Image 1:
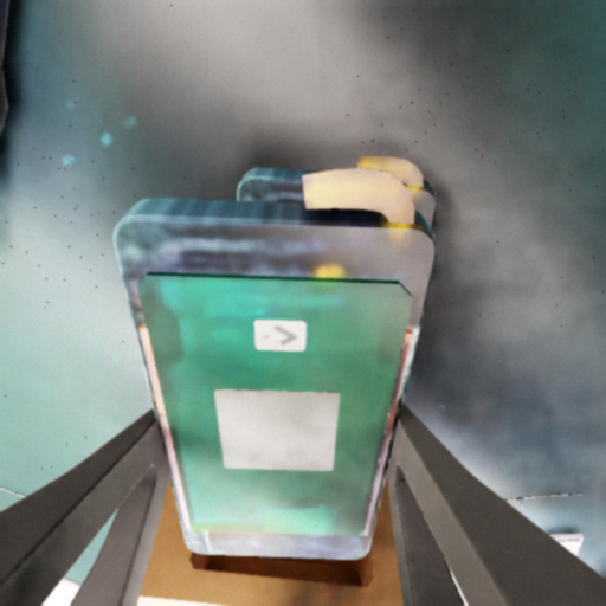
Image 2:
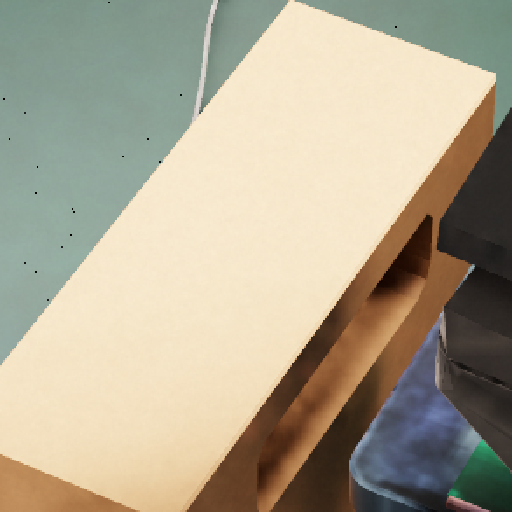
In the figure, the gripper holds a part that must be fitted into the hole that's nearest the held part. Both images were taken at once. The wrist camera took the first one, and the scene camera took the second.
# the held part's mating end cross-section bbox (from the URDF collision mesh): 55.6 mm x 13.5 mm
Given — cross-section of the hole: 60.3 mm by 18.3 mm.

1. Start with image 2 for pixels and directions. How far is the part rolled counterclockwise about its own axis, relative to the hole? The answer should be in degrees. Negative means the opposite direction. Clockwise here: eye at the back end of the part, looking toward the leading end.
3
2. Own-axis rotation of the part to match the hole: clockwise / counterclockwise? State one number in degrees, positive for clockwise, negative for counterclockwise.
3
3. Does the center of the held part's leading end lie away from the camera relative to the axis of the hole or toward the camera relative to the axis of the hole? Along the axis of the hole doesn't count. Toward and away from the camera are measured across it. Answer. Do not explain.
toward
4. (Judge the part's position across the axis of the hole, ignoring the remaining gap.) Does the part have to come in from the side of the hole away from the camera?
No
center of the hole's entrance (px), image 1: (282, 548)
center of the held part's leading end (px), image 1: (278, 540)
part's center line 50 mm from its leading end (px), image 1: (278, 437)
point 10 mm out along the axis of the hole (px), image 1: (283, 533)
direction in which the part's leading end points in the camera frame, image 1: [-0.03, 0.83, 0.56]
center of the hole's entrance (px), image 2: (347, 364)
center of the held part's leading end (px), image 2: (416, 371)
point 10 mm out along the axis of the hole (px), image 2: (403, 386)
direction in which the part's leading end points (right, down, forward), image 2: [-0.90, -0.33, 0.30]
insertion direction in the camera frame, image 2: [-0.89, -0.33, 0.31]
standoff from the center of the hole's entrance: 11.6 mm
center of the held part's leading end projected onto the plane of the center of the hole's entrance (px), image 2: (350, 346)
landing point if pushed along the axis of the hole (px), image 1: (278, 557)
